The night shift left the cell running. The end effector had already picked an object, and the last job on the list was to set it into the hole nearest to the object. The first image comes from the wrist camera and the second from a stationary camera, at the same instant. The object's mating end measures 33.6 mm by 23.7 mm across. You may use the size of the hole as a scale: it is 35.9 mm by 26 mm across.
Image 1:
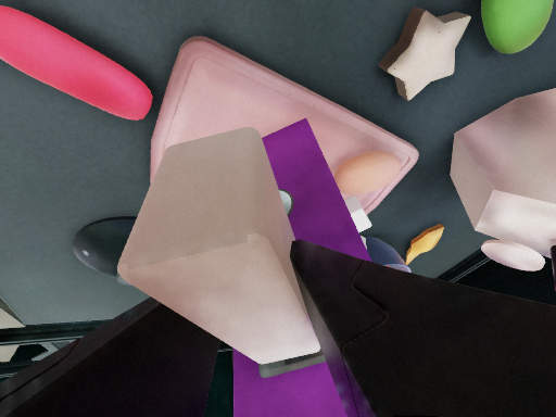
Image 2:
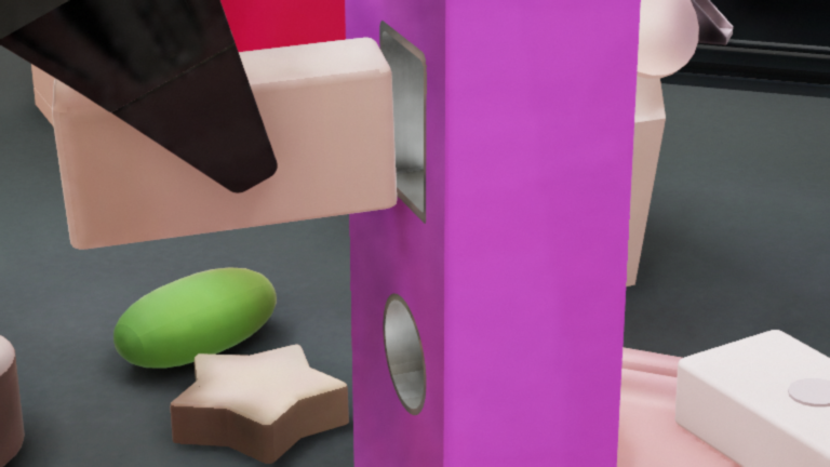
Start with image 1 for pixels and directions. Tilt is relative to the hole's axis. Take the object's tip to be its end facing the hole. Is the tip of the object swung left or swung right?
It's swung left.
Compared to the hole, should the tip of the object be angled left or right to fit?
Right.
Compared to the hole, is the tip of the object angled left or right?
Left.
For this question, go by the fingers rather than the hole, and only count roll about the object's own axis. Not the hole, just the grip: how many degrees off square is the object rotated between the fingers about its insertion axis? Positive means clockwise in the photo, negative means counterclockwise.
3°
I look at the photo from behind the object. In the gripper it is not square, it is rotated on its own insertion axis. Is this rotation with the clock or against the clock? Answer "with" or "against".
with
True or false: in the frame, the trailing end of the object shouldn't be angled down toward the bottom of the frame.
False
